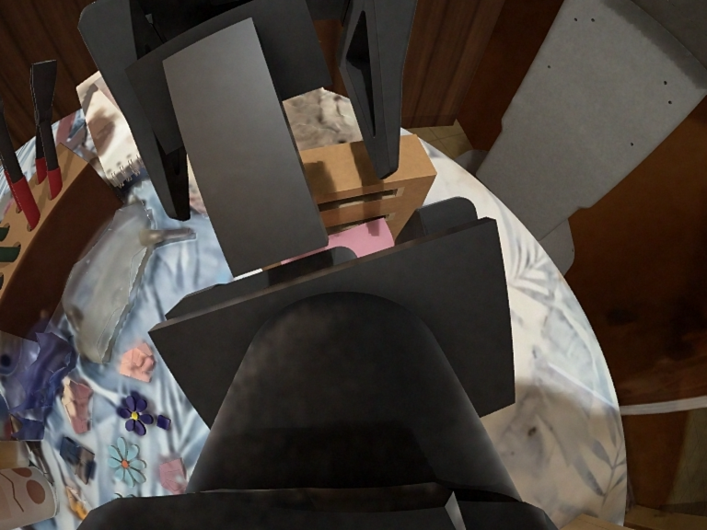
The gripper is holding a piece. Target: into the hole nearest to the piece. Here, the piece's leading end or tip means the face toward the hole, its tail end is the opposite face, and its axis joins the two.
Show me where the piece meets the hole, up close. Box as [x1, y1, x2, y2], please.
[250, 110, 470, 330]
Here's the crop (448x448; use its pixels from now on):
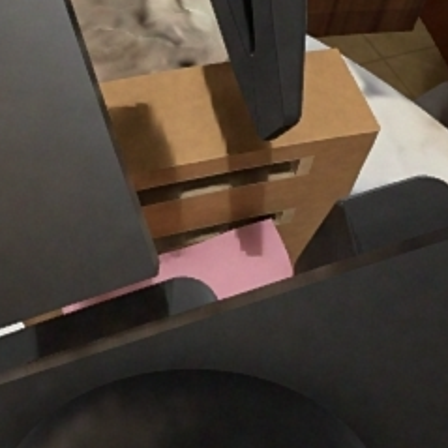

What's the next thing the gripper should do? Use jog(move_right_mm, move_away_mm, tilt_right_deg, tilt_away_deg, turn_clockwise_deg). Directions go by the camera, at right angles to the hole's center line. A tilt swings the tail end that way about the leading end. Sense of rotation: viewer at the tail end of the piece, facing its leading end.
jog(1.7, -1.7, 0, 0, 14)
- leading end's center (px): (163, 254)
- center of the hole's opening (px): (165, 242)
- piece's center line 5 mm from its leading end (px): (167, 269)
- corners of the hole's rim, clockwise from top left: (42, 264), (283, 210), (279, 224), (46, 276)
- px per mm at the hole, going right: 3.3
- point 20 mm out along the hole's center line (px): (182, 301)
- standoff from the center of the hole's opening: 3 mm
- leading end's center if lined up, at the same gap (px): (168, 250)
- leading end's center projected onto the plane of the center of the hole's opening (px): (161, 246)
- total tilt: 0°
